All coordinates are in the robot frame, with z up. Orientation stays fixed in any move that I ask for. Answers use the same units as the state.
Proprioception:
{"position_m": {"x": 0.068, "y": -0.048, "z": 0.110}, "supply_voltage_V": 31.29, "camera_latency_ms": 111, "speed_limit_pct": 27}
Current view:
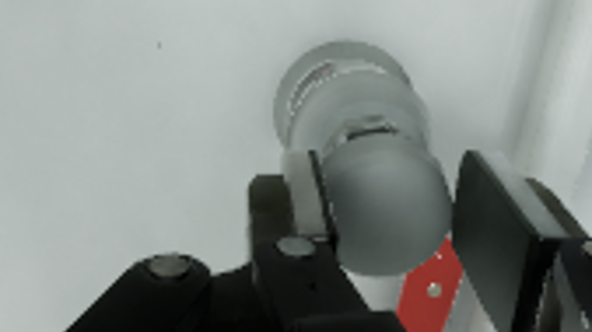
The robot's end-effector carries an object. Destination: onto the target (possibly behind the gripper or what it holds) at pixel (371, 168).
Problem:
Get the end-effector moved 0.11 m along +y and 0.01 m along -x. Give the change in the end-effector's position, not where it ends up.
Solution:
{"x": -0.010, "y": 0.110, "z": 0.000}

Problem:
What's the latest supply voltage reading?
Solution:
31.29 V
